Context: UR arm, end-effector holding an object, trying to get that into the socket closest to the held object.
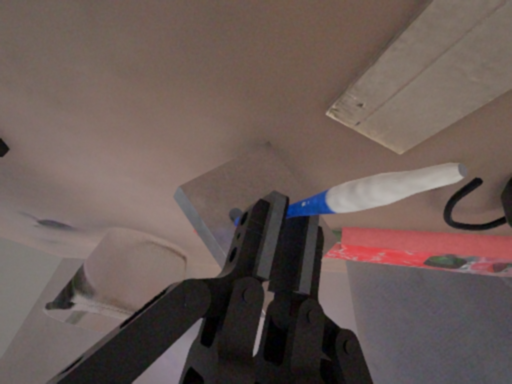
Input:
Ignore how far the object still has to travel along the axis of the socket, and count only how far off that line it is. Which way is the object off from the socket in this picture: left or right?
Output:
left

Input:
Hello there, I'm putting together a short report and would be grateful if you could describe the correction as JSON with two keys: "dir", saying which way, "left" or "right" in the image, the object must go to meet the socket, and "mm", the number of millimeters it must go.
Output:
{"dir": "right", "mm": 2.3}

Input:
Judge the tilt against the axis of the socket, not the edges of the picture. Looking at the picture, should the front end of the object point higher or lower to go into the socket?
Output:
lower

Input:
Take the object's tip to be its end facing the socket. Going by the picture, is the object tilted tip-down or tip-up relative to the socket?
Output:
tip-up

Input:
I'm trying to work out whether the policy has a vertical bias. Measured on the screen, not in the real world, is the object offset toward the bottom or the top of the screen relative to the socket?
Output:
Bottom

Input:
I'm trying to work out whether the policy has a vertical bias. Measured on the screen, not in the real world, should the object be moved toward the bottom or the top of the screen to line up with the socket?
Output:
Top

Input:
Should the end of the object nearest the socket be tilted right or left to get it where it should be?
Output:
left

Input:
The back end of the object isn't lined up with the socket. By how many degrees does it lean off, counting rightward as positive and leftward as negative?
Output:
-3°
